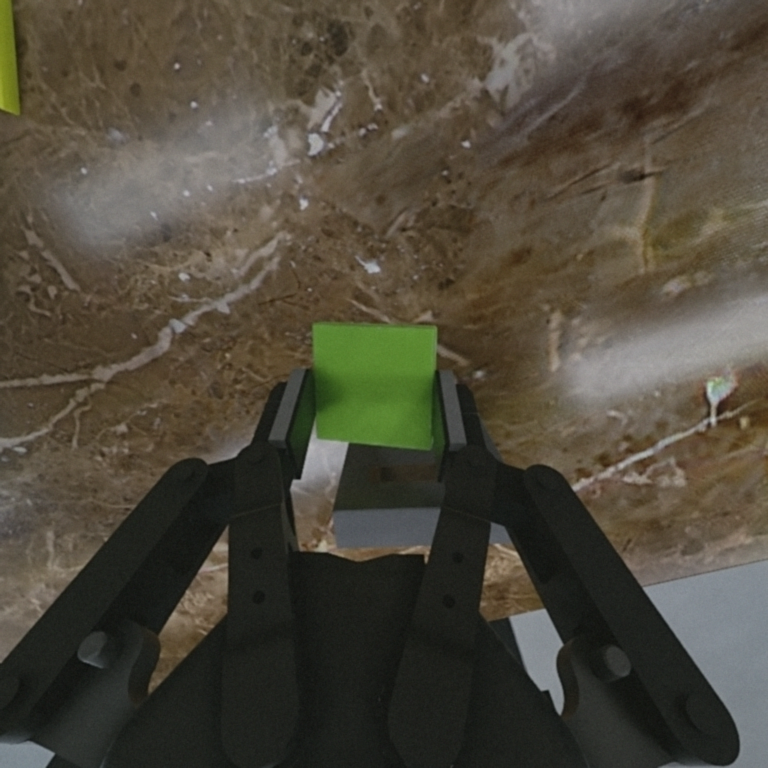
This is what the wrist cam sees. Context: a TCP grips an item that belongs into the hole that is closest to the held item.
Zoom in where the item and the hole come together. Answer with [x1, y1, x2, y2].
[150, 170, 560, 580]
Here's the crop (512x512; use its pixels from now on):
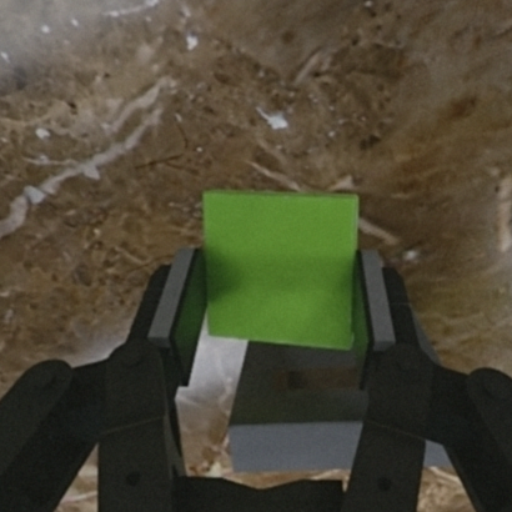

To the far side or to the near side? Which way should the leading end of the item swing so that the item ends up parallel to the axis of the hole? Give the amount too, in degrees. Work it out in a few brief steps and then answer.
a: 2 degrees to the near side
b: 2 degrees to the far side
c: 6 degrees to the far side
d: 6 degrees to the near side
If it were straight, the item would be seen about 61° from end-on
It's seen about 67° from end-on
Its back end leans 67 - 61 = 6° to the far side, so its leading end points to the near side
So: c

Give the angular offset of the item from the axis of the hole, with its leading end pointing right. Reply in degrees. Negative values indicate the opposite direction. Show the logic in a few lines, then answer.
Leading end at x=280, y=338
30 mm back along its center line: x=280, y=251
If it were straight, that would be at x=273, y=253
The difference has a component of 6.7 px right
At about 3.15 px/mm, that's 6.7 / 3.15 = 2.1 mm
Its back end leans asin(2.1 / 30) = 4° that way, so its leading end points left
So: -4

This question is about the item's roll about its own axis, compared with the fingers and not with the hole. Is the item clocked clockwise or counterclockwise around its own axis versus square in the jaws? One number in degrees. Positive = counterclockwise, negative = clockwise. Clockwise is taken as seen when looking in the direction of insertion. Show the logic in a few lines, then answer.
Across its leading end, its midline runs from x=212, y=331 to x=352, y=345
Square in the fingers, that would run from x=208, y=336 to x=352, y=339
So it's rolled about 11° clockwise
So: -11

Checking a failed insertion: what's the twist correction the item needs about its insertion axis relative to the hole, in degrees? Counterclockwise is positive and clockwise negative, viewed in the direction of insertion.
10°

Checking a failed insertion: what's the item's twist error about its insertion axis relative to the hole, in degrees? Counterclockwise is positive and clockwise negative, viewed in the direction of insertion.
-10°

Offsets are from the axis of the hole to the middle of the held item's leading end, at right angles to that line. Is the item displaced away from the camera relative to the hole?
No

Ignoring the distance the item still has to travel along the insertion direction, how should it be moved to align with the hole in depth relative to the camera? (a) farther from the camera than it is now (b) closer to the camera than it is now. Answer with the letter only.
a
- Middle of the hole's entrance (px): x=353, y=377
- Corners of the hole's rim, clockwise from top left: x=287, y=371, x=417, y=366, x=425, y=384, x=286, y=389
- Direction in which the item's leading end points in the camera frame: [-0.01, 0.97, 0.24]
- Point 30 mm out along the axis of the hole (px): x=352, y=305
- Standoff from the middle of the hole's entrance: 24.9 mm
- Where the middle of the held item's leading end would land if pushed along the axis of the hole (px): x=285, y=400
